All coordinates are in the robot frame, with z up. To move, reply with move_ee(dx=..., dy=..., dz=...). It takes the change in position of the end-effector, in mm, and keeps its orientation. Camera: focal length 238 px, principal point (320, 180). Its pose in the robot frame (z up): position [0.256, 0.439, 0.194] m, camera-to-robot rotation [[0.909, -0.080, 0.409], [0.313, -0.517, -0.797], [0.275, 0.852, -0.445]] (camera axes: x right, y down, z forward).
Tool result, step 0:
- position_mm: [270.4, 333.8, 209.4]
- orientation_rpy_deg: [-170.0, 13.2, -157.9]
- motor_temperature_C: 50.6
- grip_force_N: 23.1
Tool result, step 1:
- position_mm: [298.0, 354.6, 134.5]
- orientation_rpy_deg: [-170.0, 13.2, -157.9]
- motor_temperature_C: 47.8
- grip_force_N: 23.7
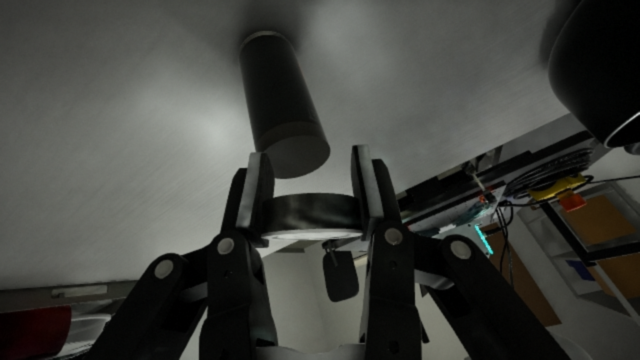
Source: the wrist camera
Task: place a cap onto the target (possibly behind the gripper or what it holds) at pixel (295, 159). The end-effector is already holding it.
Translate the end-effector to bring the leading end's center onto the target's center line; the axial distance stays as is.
move_ee(dx=5.8, dy=-17.6, dz=0.0)
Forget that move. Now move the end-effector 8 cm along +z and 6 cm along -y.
move_ee(dx=0.0, dy=-60.0, dz=80.0)
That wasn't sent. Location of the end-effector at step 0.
[270.4, 333.8, 209.4]
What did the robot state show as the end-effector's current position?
[298.0, 354.6, 134.5]
